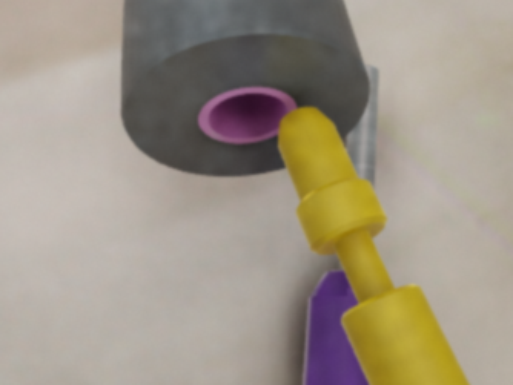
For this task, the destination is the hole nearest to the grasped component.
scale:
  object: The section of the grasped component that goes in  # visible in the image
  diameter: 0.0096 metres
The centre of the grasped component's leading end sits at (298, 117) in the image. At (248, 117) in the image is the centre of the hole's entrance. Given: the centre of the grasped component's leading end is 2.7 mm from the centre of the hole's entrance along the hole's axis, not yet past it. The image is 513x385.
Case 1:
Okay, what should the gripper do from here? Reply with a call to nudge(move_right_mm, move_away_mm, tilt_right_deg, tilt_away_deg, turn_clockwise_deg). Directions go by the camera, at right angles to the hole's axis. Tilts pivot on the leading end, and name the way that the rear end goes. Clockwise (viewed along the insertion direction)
nudge(-6.5, 2.0, -9, -4, 0)
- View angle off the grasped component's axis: 62 deg
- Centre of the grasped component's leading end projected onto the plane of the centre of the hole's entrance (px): (294, 100)
